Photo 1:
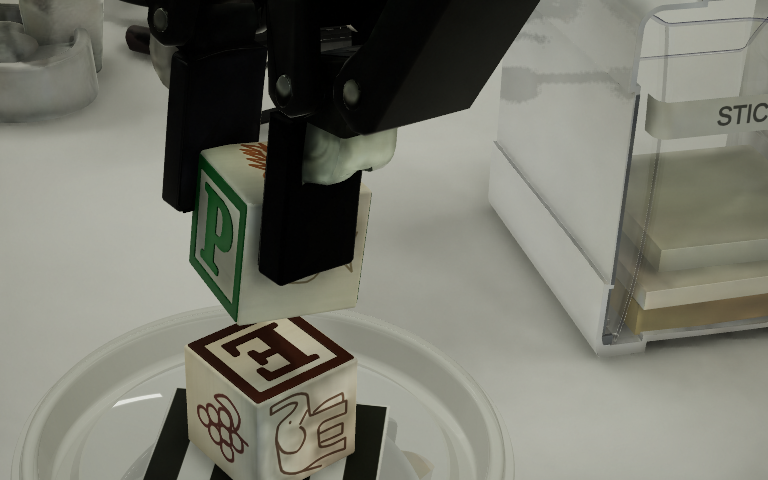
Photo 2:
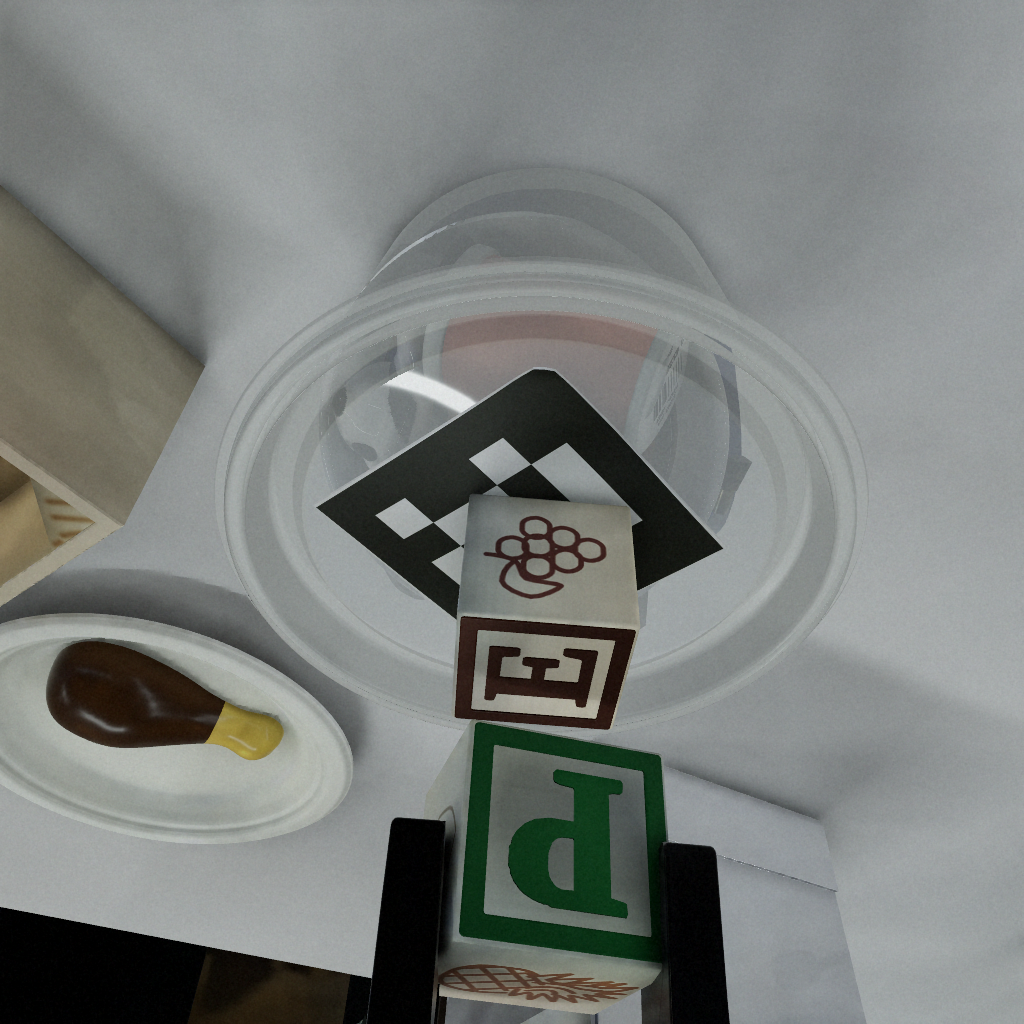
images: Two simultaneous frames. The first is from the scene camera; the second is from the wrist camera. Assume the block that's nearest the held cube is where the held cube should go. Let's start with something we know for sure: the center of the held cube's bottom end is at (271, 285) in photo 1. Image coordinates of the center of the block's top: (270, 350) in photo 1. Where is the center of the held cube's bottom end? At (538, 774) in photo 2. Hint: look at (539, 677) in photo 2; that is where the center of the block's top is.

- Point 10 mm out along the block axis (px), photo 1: (270, 315)
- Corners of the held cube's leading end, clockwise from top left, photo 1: (187, 263), (302, 248), (358, 308), (236, 327)
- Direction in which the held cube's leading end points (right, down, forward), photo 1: [-0.13, 0.88, 0.45]
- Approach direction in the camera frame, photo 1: [-0.04, 0.85, 0.53]
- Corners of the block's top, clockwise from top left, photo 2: (455, 613), (642, 628), (613, 733), (449, 720)
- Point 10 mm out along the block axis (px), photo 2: (538, 727)
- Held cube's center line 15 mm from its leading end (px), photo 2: (535, 872)
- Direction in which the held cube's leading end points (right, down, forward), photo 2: [0.05, -0.76, 0.64]
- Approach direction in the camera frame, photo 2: [0.04, -0.68, 0.73]
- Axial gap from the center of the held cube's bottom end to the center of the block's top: 18.2 mm
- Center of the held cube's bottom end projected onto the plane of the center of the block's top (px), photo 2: (539, 679)
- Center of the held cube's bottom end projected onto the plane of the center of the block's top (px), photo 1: (272, 349)
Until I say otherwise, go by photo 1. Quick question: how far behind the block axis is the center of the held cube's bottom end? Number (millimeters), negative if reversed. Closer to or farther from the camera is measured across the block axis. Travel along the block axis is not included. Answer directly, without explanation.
+0.3
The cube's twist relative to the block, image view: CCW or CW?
CW
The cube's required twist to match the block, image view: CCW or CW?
CCW
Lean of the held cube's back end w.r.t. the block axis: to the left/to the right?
Right
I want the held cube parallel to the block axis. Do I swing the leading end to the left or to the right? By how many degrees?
Right, 5°
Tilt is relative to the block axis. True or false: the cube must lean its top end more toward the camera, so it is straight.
True
